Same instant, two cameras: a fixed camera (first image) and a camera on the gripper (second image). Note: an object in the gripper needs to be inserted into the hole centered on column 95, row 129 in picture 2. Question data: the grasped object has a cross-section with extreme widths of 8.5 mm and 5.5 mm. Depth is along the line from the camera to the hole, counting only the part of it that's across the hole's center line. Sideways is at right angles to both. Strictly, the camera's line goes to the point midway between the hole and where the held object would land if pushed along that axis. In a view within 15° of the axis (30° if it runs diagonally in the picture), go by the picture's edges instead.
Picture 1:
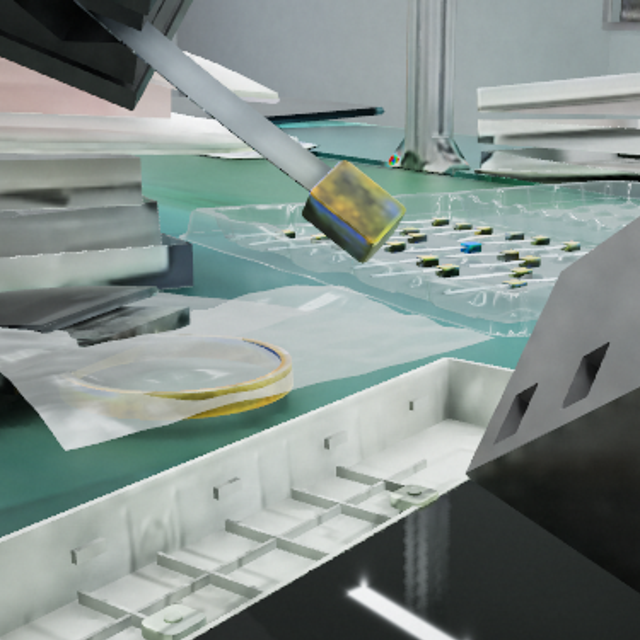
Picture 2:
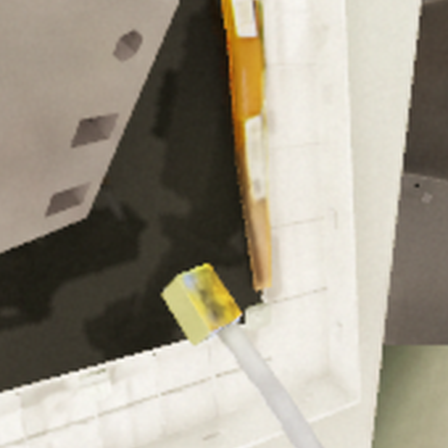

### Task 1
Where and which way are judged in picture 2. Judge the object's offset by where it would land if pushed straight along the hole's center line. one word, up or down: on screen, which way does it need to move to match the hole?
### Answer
up
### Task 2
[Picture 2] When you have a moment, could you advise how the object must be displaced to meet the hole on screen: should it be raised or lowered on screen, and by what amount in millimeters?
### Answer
Raised, 8 mm
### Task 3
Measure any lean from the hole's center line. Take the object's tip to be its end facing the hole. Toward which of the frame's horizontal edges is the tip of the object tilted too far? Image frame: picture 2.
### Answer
Toward the top edge
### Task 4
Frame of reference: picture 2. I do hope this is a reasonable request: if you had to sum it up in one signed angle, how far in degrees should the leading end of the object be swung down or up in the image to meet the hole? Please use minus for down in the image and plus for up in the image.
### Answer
-14°
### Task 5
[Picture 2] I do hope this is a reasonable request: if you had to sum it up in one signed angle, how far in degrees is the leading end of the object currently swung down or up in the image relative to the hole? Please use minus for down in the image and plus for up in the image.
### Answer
+14°
